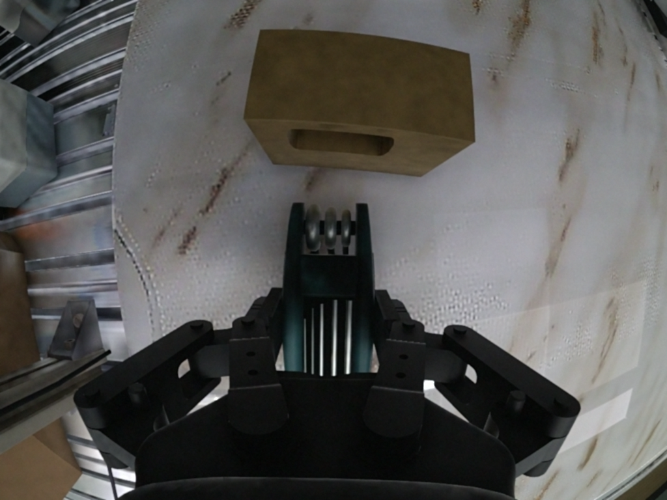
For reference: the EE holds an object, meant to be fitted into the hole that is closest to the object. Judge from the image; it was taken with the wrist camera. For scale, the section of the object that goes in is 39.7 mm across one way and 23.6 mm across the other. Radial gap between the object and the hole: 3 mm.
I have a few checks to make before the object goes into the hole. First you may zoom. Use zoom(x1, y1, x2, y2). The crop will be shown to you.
zoom(170, 60, 510, 400)
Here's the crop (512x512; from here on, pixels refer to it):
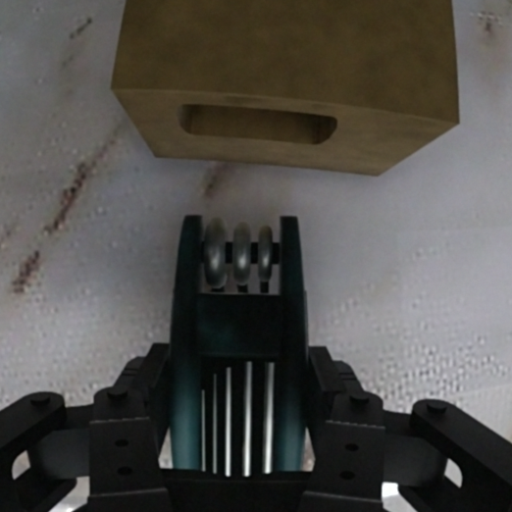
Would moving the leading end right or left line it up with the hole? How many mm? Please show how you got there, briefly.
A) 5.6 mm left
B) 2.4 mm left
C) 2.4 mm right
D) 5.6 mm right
Leading end at (241, 215), hole at (256, 125)
Gap along the axis ≈ 25.9 mm
Pushed straight in, it lands at (247, 133)
Its miss has a component of 8.1 px left
Scale that way ≈ 3.32 px/mm
Offset = 8.1 / 3.32 = 2.4 mm
So: C
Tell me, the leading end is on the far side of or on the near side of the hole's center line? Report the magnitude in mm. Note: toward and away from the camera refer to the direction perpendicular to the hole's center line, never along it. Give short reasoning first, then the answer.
Leading end at (241, 215), hole at (256, 125)
Gap along the axis ≈ 25.9 mm
Pushed straight in, it lands at (247, 133)
Its miss has a component of 9.1 px to the far side
Scale that way ≈ 0.98 px/mm
Offset = 9.1 / 0.98 = 9.3 mm
So: 9.3 mm to the far side
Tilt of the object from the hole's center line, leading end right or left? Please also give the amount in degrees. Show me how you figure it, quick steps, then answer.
Leading end at (241, 215)
50 mm back along its center line: (238, 378)
If it were straight, that would be at (229, 378)
The difference has a component of 9.3 px right
At about 3.25 px/mm, that's 9.3 / 3.25 = 2.9 mm
Its rear end leans asin(2.9 / 50) = 3° that way, so its leading end points left
So: 3° left
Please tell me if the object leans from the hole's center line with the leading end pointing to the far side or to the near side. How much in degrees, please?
0°
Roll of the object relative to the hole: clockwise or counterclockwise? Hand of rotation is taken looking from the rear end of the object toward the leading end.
counterclockwise
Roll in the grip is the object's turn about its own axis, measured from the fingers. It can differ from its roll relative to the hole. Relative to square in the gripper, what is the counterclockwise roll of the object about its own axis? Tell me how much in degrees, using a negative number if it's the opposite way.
2
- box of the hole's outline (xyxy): [172, 102, 344, 145]
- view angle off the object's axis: 83°
